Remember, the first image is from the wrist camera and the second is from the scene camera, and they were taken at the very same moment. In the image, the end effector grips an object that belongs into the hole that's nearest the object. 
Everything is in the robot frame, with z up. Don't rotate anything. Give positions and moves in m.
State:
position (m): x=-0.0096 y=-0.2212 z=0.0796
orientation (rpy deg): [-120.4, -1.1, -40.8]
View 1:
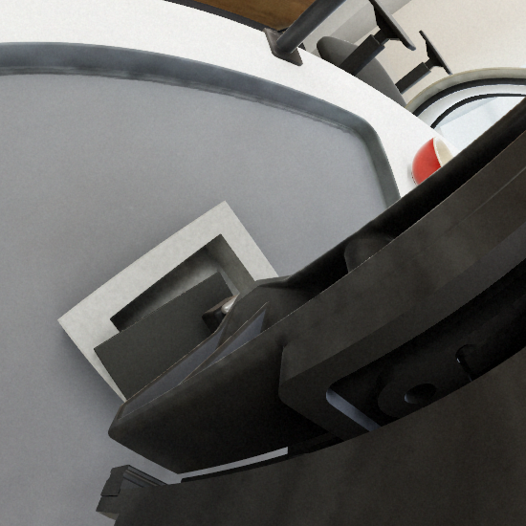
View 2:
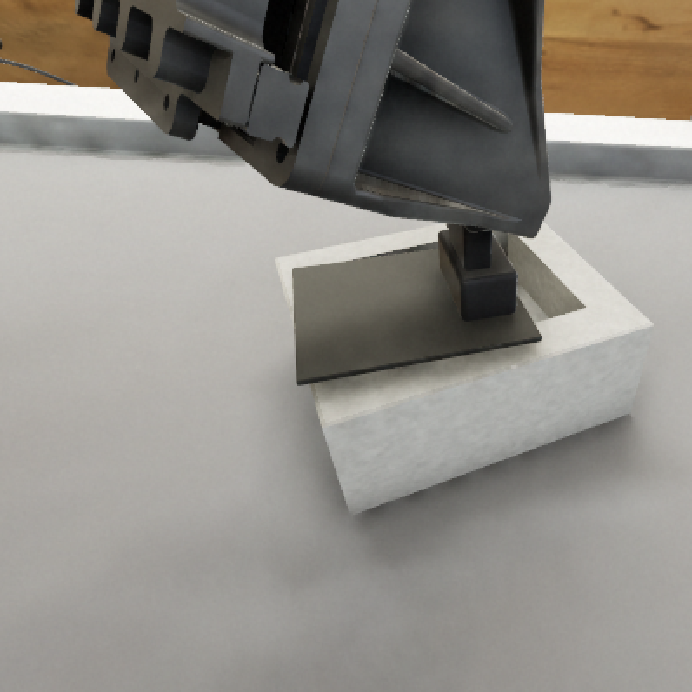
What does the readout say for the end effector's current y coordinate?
-0.2212 m
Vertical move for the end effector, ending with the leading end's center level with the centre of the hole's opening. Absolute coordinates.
x=-0.0096 y=-0.2212 z=0.0764
